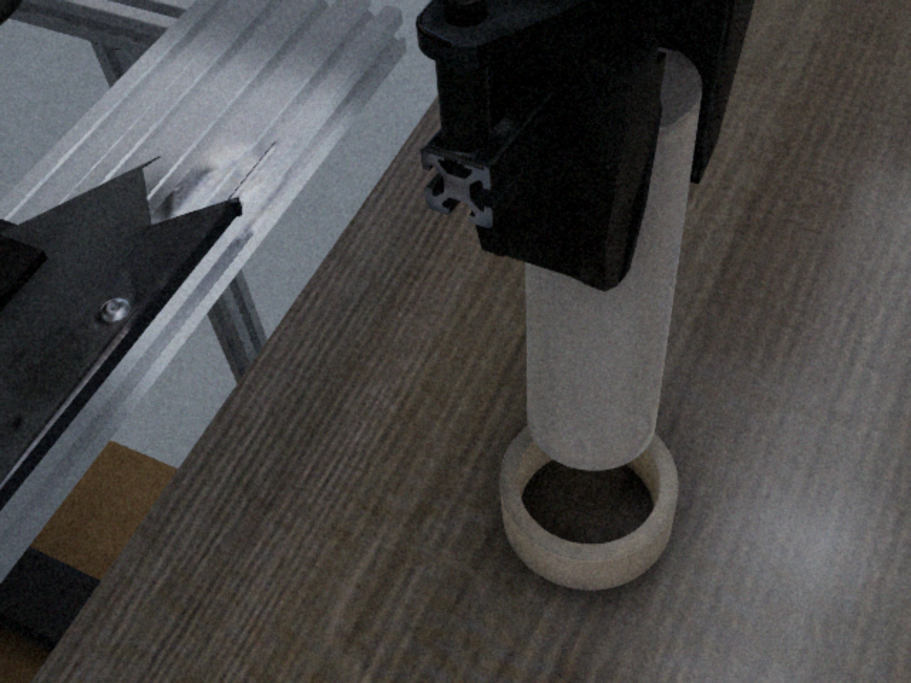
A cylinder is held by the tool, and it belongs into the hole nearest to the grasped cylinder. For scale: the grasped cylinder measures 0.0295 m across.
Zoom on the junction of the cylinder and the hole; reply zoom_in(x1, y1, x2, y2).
zoom_in(380, 280, 750, 650)
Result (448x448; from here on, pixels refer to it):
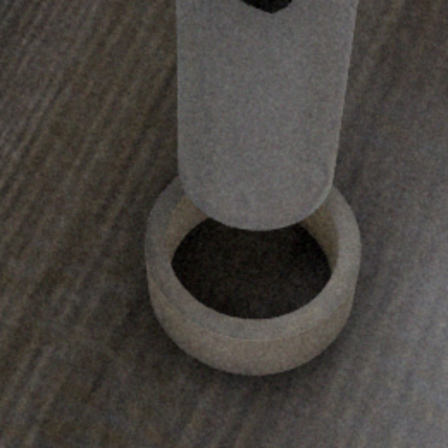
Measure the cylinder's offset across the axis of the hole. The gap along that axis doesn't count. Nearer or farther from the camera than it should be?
farther
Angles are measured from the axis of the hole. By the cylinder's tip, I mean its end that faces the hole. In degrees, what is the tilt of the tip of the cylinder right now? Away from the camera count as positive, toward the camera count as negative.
-5.3°
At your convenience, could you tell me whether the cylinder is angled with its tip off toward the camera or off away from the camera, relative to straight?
Toward
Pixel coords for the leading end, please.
(255, 168)
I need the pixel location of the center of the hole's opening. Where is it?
(252, 240)
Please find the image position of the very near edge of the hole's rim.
(248, 319)
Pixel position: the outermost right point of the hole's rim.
(339, 246)
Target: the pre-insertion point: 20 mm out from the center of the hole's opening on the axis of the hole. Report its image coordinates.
(254, 185)
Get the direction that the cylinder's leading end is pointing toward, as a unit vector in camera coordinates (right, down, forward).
[0.06, 0.67, 0.74]
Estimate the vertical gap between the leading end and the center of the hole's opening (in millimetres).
7.5
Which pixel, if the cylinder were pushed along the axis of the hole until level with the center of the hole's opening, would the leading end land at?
(254, 188)
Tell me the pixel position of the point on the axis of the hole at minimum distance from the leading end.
(253, 221)
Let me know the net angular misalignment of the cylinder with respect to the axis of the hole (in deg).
5.3
